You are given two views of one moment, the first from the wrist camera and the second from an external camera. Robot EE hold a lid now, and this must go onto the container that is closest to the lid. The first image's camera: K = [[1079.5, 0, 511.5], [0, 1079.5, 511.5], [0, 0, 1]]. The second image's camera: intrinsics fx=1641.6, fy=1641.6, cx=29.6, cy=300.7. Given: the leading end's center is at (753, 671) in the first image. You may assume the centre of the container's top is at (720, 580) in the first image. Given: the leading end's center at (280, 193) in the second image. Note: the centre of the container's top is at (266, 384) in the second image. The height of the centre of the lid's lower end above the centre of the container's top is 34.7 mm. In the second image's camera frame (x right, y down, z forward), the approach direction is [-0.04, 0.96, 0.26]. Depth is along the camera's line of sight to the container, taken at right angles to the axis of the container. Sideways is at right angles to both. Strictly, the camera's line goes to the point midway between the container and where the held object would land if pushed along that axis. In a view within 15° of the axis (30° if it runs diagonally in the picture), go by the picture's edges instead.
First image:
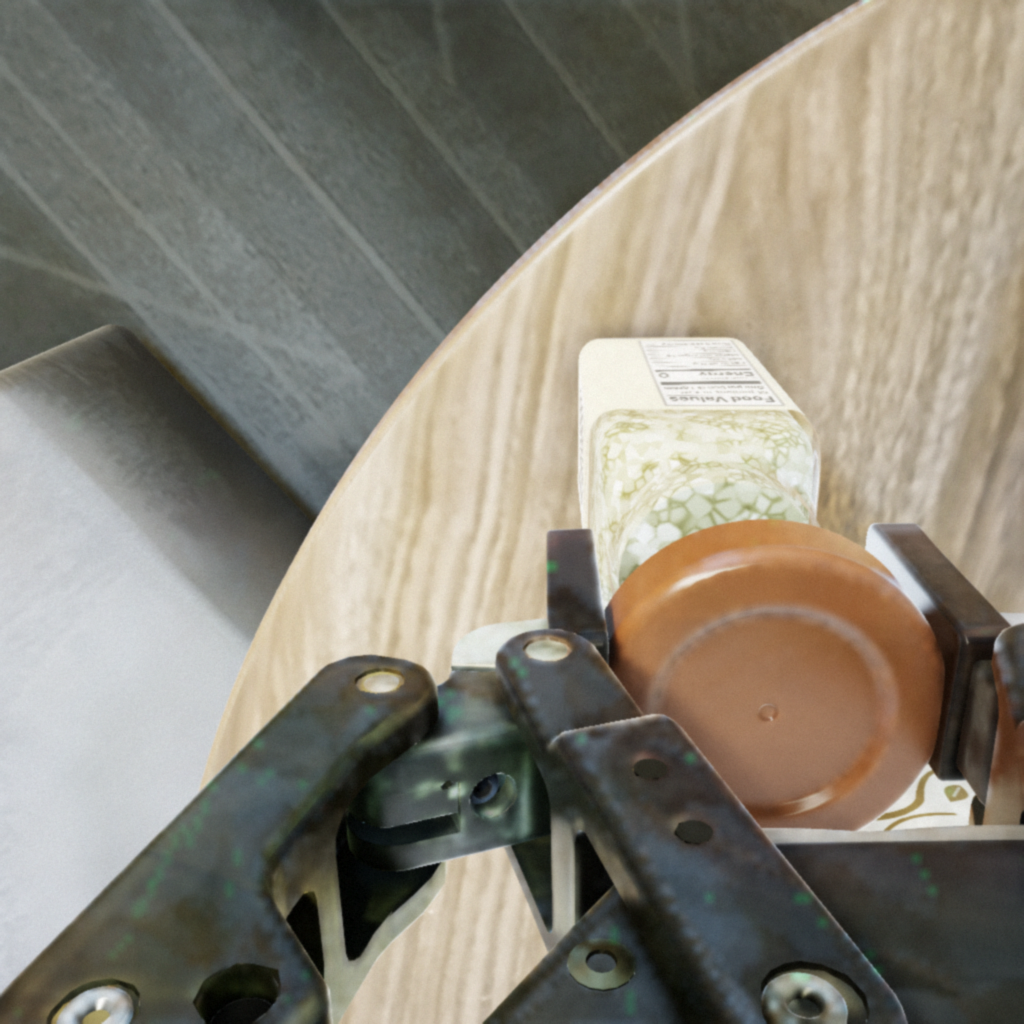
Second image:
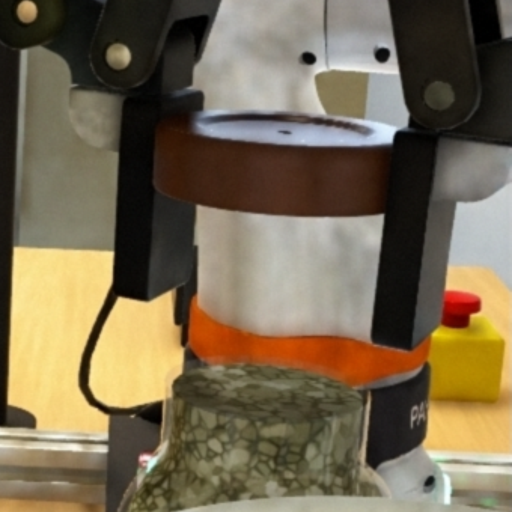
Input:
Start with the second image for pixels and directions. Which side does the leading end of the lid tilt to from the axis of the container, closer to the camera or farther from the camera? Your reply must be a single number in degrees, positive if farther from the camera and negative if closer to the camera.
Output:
-1
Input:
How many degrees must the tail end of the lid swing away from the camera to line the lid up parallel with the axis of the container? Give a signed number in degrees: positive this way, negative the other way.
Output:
-1
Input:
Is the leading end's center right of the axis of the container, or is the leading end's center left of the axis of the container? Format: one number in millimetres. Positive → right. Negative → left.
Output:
0
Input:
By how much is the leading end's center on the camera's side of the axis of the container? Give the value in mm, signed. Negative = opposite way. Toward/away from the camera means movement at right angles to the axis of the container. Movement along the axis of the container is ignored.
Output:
-2
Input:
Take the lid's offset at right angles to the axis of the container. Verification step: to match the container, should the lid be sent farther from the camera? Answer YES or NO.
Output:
NO
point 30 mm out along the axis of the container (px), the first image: (754, 667)
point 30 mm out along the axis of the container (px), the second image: (280, 221)
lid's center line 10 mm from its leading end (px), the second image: (285, 136)
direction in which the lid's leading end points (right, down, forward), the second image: [-0.04, 0.97, 0.24]
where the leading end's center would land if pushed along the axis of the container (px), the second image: (264, 380)
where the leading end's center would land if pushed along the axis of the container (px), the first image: (714, 570)
